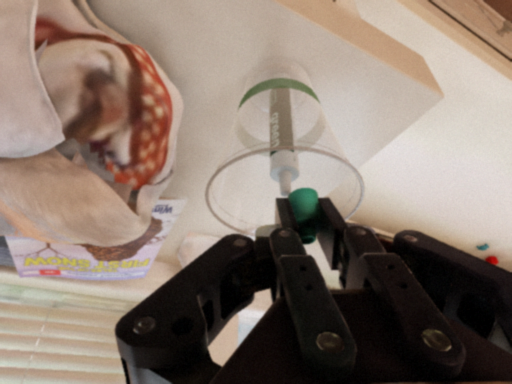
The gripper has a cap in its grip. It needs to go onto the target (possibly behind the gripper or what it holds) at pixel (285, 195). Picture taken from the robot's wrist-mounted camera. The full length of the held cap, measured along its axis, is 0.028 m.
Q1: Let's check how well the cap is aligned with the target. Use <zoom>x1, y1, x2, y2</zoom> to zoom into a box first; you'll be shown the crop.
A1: <zoom>260, 170, 360, 270</zoom>
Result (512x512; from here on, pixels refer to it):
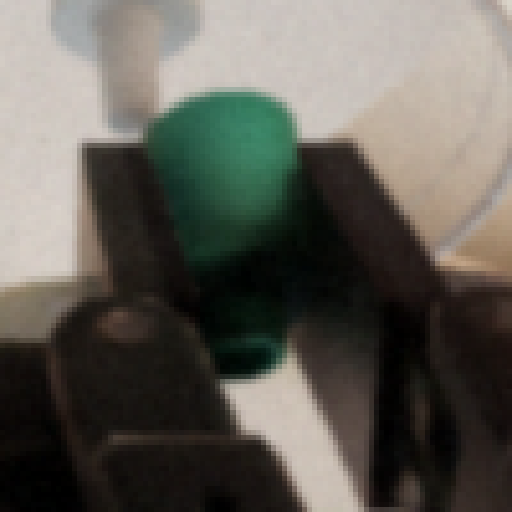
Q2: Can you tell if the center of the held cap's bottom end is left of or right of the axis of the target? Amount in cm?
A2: right, 0.92 cm
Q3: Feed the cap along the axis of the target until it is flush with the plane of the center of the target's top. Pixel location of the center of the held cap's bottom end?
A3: [214, 113]
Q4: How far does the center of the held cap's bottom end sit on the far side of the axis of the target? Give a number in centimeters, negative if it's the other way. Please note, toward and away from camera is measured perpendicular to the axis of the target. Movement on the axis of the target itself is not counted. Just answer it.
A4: -0.23
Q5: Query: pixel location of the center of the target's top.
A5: [132, 131]
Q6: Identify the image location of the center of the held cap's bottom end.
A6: [216, 134]
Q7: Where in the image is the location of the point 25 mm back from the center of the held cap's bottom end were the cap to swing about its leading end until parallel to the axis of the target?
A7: [235, 337]
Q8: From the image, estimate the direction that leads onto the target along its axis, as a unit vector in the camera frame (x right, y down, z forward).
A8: [0.01, -0.81, 0.59]
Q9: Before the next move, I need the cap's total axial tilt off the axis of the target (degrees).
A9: 0.3°
